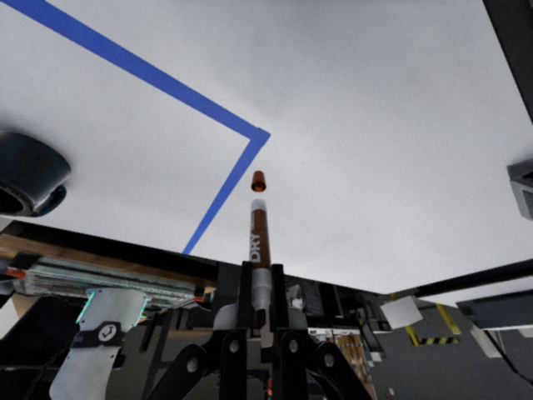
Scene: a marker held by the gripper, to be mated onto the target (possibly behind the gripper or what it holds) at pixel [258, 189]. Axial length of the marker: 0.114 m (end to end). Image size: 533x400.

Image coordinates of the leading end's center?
(258, 205)
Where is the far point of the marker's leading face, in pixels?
(258, 211)
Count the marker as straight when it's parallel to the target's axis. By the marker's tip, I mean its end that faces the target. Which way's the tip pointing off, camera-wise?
Away from the camera.
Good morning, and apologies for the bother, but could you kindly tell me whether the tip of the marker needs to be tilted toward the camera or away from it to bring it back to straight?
Toward
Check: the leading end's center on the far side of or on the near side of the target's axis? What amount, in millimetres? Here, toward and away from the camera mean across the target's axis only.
0 mm
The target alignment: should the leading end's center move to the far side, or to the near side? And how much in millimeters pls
0 mm
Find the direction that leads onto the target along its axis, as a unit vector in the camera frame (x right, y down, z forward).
[-0.03, -0.74, 0.67]
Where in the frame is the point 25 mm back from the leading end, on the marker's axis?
(259, 220)
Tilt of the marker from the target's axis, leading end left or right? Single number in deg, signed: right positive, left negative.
-1
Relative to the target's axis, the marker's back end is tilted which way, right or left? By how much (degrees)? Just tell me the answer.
1° right
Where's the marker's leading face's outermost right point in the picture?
(266, 205)
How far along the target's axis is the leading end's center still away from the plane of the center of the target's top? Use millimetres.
24 mm
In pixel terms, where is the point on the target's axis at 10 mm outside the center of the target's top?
(258, 196)
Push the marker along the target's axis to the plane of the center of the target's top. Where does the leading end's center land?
(258, 189)
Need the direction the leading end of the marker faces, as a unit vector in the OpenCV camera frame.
[-0.05, -0.60, 0.80]
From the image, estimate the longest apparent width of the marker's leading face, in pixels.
16
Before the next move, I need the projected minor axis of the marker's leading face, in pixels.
12
